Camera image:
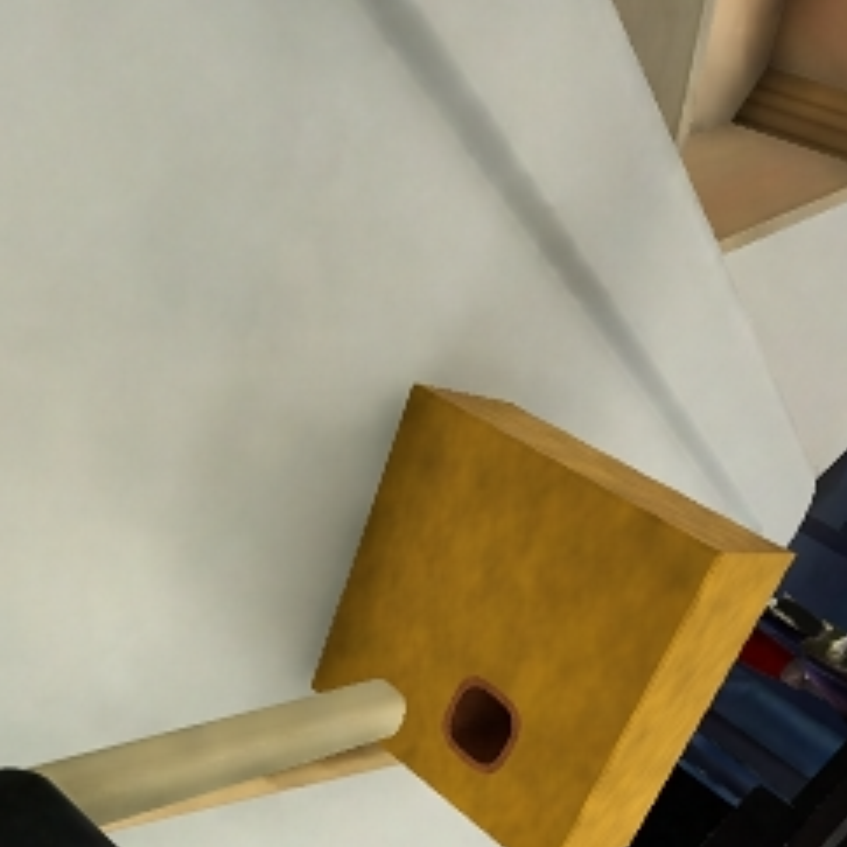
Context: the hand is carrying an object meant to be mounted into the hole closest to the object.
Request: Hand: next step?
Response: Tilt the object's rear end 4 degrees toward the top of the picture, pivoting on its leading end. Move the object 4.8 mm toward the bottom of the picture and 9.3 mm to the far side. Then slide it straight in.

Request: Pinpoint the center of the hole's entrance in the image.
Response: [480, 725]

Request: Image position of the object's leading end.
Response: [385, 706]

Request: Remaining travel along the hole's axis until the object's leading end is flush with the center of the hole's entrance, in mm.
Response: 29.1 mm

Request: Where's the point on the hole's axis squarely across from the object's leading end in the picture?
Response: [340, 755]

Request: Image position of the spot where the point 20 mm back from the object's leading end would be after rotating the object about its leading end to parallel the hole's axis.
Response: [255, 728]
